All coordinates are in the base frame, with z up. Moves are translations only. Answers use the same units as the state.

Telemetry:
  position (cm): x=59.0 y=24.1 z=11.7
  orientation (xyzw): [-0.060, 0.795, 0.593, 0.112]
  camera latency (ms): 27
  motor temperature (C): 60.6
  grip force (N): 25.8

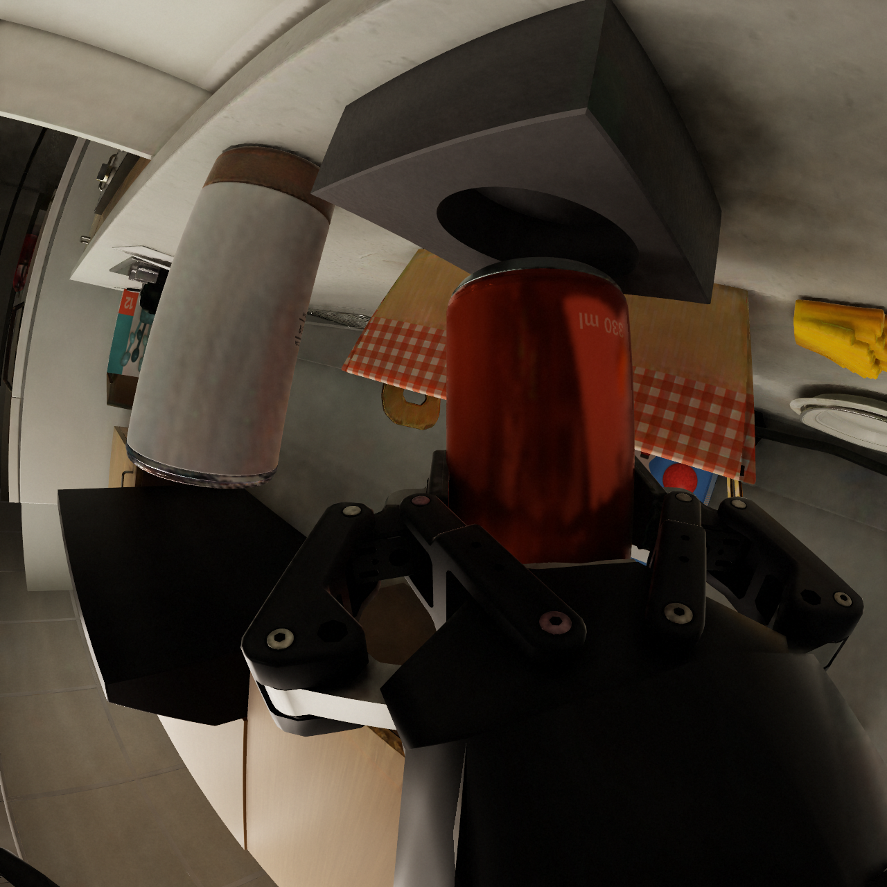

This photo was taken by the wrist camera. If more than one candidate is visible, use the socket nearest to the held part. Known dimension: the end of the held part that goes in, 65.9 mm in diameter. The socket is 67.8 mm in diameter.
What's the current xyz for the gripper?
x=59.0 y=24.1 z=11.7
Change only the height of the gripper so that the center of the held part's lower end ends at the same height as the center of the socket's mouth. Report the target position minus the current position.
x=0.0 y=0.0 z=-0.9
